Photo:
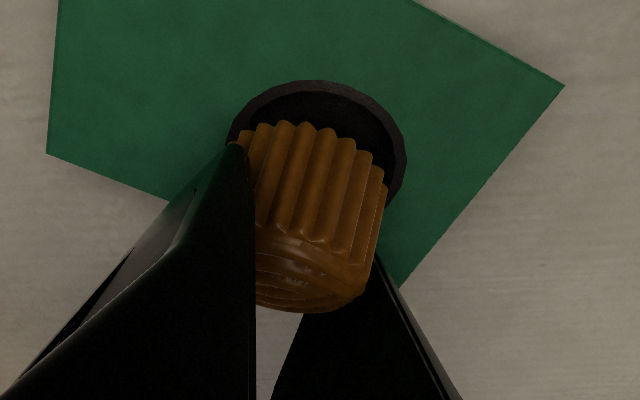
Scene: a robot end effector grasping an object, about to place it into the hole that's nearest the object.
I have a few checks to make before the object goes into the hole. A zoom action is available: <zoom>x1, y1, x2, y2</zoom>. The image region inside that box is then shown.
<zoom>110, 0, 440, 330</zoom>
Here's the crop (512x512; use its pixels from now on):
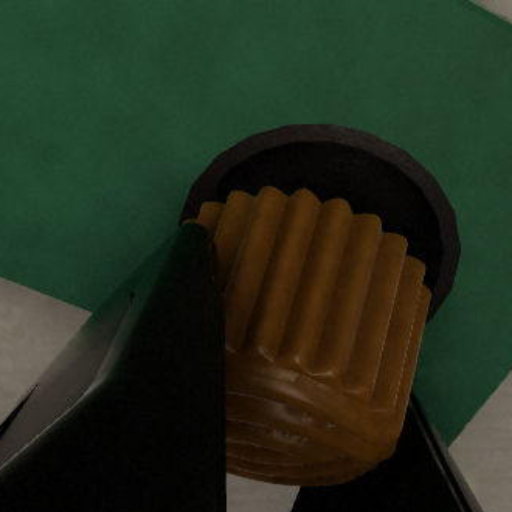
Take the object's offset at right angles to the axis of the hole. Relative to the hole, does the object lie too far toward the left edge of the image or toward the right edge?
It lies too far toward the left edge.
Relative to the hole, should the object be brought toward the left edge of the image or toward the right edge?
It should be brought toward the right edge.
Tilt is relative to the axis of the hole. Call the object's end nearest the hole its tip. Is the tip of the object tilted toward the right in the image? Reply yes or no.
yes
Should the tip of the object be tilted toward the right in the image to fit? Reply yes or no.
no
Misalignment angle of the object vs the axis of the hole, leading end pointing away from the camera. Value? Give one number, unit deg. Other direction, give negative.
-18.0
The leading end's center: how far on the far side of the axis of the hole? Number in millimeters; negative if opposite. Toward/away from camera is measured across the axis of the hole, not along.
0.4
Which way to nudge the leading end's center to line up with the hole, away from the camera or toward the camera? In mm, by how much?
0.4 mm toward
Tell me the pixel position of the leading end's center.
(301, 280)
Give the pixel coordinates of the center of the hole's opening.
(318, 256)
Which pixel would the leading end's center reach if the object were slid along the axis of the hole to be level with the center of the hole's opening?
(305, 257)
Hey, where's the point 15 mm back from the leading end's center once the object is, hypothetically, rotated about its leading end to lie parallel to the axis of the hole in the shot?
(289, 357)
